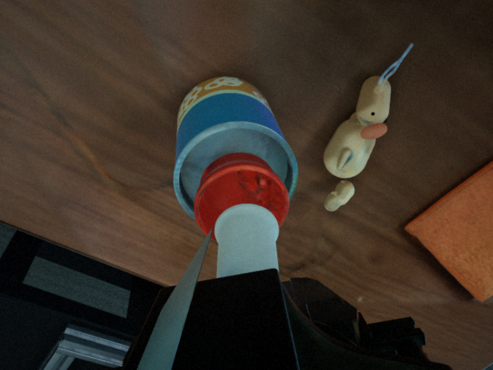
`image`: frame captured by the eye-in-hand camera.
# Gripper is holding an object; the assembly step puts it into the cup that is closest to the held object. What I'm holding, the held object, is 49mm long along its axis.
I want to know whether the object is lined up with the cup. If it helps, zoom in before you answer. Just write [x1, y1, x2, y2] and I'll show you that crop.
[160, 140, 320, 300]
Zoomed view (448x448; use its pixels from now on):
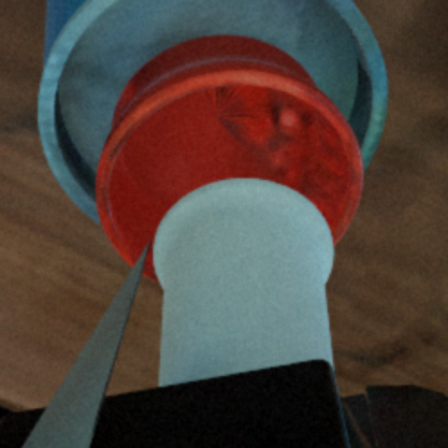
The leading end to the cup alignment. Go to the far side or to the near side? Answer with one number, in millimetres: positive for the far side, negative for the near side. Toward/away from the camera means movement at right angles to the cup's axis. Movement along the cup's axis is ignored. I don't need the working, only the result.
0.0
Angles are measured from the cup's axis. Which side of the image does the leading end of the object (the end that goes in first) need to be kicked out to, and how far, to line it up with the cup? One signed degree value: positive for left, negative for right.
6°
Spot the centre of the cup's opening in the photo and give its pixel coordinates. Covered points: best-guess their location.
[231, 193]
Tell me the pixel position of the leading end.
[243, 250]
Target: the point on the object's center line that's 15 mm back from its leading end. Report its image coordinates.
[244, 311]
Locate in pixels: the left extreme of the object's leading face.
[155, 262]
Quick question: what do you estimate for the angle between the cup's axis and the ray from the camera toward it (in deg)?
36°
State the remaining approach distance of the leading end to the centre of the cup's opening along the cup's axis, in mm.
16.3 mm
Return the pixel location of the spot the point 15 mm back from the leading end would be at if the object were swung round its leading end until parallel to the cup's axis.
[255, 310]
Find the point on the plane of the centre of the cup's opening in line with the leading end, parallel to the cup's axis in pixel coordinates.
[231, 193]
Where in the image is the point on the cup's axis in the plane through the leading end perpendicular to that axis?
[243, 249]
